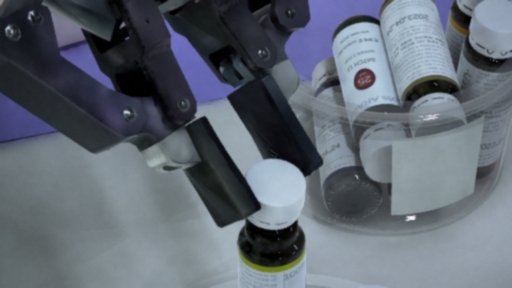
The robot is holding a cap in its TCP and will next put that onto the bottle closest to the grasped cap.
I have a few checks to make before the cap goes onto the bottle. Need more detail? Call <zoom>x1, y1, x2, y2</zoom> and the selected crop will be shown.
<zoom>230, 150, 330, 250</zoom>
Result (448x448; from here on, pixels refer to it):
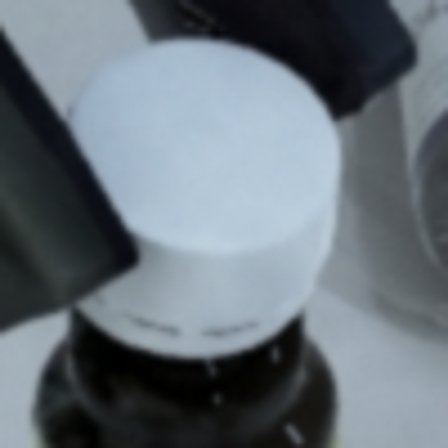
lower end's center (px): x=183, y=252
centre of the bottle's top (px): x=186, y=315
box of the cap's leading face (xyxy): [50, 148, 314, 359]
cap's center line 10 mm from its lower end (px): x=198, y=171
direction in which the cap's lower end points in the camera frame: [-0.11, 0.64, 0.76]
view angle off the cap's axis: 39°
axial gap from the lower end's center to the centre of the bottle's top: 6.6 mm
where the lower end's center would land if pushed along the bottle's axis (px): x=183, y=314
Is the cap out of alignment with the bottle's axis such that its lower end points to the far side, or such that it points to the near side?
far side
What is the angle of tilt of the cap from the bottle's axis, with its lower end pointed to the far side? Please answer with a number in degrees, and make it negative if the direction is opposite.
8
